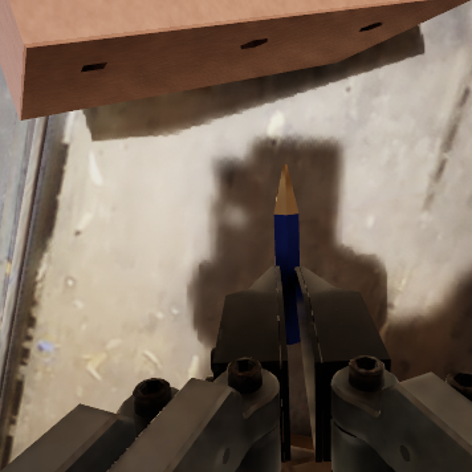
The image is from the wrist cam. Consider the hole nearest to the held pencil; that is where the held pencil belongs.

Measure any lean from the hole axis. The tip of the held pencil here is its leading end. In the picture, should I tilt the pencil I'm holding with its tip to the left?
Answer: Yes

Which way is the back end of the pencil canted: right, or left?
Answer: It's canted left.

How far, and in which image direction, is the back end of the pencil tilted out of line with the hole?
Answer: 12.8° to the left

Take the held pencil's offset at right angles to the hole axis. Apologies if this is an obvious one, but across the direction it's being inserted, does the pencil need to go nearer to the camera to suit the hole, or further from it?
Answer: further

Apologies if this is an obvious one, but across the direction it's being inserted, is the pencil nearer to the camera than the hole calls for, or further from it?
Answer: nearer

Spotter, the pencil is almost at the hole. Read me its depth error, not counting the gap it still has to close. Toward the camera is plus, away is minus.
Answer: +9.7 mm
